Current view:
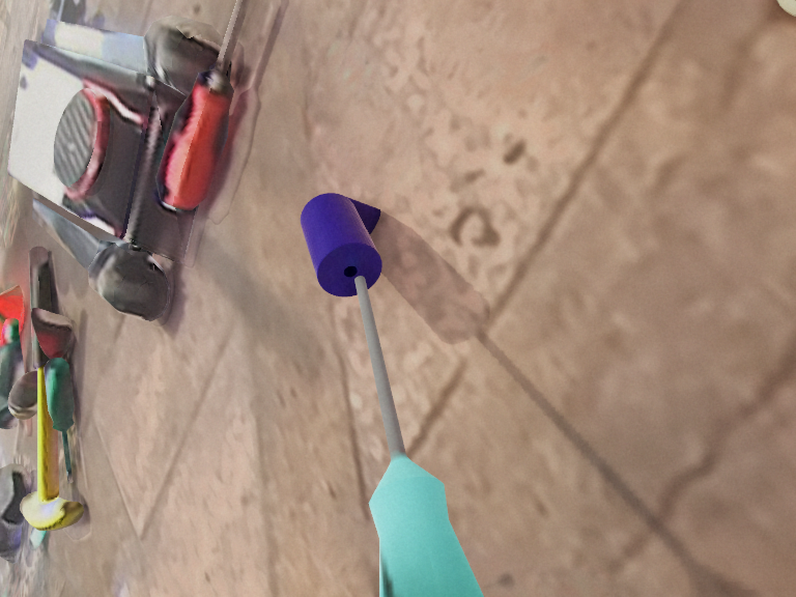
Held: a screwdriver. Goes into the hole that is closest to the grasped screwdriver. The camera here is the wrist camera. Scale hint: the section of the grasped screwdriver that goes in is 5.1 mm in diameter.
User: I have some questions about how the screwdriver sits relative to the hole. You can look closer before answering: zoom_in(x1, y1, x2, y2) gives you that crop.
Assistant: zoom_in(320, 230, 430, 340)
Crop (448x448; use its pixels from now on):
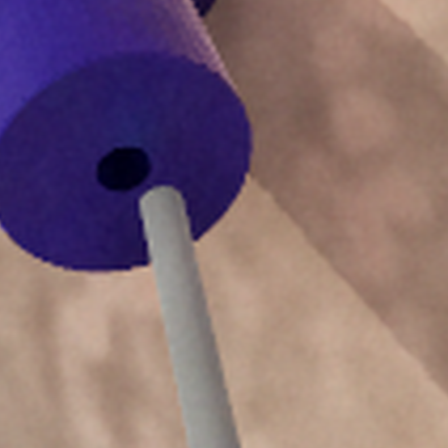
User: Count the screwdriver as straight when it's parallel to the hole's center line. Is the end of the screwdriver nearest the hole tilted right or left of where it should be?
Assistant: right
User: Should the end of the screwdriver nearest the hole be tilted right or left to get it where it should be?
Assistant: left
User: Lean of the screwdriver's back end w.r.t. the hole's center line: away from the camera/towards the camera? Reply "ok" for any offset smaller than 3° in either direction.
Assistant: towards
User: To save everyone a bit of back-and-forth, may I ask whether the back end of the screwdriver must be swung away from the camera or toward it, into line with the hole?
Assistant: Away
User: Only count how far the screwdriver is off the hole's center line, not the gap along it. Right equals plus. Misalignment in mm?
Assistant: 2.6 mm
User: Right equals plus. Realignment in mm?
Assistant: -2.6 mm
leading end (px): (161, 203)
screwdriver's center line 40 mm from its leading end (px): (213, 438)
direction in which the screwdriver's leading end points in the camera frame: [-0.20, -0.63, 0.75]
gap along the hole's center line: 8.1 mm
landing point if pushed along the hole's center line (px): (145, 164)
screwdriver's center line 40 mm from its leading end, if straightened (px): (261, 438)
